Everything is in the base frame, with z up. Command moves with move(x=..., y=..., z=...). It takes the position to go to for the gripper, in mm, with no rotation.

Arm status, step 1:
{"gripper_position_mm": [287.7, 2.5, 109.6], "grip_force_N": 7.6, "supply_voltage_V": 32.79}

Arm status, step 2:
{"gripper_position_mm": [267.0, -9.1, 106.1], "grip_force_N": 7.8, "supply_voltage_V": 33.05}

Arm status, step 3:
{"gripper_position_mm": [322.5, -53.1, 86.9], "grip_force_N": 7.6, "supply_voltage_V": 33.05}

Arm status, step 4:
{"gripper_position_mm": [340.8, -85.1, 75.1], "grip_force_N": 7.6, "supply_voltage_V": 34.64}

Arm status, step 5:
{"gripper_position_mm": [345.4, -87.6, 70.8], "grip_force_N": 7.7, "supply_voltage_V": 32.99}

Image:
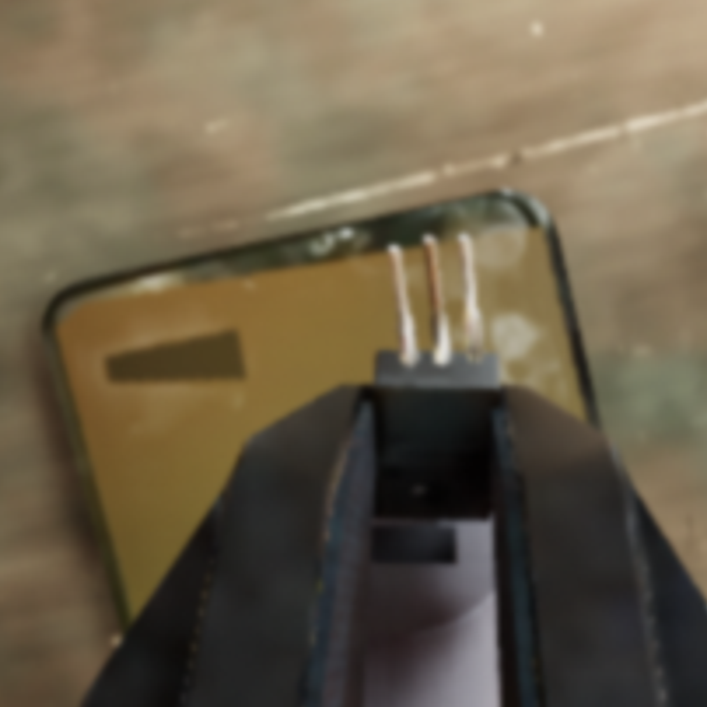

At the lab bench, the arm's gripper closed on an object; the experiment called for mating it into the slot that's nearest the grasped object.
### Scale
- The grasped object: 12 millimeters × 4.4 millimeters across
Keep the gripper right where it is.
move(x=345.4, y=-87.6, z=70.8)
